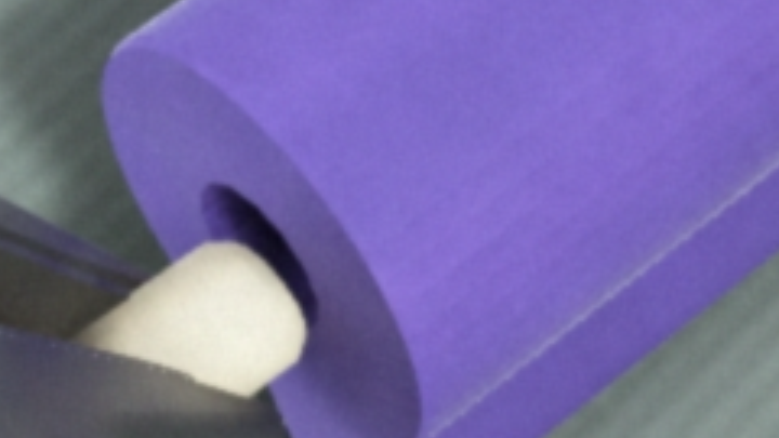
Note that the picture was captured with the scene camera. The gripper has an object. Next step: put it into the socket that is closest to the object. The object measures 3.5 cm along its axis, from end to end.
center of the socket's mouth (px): (258, 257)
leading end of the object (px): (272, 288)
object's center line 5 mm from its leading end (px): (200, 340)
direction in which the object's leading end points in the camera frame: [0.75, -0.59, 0.30]
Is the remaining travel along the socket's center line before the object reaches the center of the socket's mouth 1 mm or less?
yes
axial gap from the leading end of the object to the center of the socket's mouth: 0.6 mm
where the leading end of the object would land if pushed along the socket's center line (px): (280, 282)
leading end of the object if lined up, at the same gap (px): (250, 263)
